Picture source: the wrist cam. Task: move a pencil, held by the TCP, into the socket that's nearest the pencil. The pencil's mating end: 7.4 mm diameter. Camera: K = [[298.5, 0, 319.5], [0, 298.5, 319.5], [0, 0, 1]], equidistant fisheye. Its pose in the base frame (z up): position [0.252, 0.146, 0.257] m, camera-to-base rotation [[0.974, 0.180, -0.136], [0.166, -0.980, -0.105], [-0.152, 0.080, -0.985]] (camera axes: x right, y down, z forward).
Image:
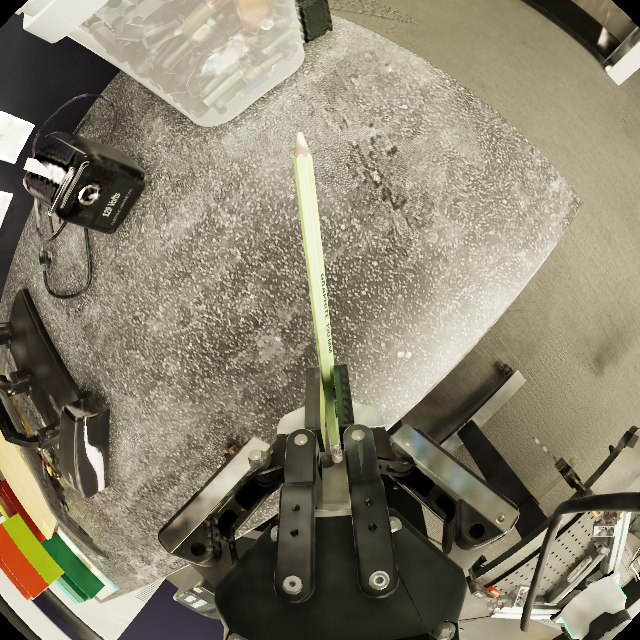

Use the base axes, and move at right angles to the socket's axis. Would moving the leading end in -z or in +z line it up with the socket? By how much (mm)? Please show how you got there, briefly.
Move right ≈ -7.2 mm, along [0.90, 0.37, -0.23]
Move away from the camera ≈ 2.7 mm, along [-0.34, 0.28, -0.89]
z: -7.2 × -0.23 + 2.7 × -0.89 = -0.7 mm
So: -z, 0.7 mm
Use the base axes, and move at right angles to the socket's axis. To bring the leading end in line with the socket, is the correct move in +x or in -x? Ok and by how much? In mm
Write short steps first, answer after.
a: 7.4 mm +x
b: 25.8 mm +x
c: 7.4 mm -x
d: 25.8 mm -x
Move right ≈ -7.2 mm, along [0.90, 0.37, -0.23]
Move away from the camera ≈ 2.7 mm, along [-0.34, 0.28, -0.89]
x: -7.2 × 0.9 + 2.7 × -0.34 = -7.4 mm
So: c
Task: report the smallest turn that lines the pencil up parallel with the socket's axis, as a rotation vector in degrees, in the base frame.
[1, -1, 3]
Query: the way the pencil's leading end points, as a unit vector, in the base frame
[0.21, -0.91, -0.37]
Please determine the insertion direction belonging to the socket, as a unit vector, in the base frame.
[0.26, -0.89, -0.38]
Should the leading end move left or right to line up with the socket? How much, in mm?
left, 7.2 mm
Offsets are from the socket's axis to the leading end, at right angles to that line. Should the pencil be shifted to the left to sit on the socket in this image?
Yes
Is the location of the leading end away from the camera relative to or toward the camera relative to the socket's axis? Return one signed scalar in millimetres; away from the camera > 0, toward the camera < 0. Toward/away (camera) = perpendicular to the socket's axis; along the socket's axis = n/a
-2.7
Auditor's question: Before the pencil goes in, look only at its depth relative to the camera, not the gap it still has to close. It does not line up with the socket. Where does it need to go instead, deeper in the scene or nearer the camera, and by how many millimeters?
Deeper in the scene, 2.7 mm
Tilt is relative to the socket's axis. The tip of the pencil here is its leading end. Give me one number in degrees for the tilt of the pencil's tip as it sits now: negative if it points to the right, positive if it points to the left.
+4°
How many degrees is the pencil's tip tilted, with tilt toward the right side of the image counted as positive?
-4°
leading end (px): (337, 459)
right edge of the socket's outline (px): (335, 459)
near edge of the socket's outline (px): (328, 468)
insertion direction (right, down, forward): [0.17, 0.89, 0.43]
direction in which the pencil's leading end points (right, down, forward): [0.10, 0.90, 0.43]
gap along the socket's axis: 3.1 mm
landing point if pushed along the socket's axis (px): (337, 461)
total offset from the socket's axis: 7.7 mm
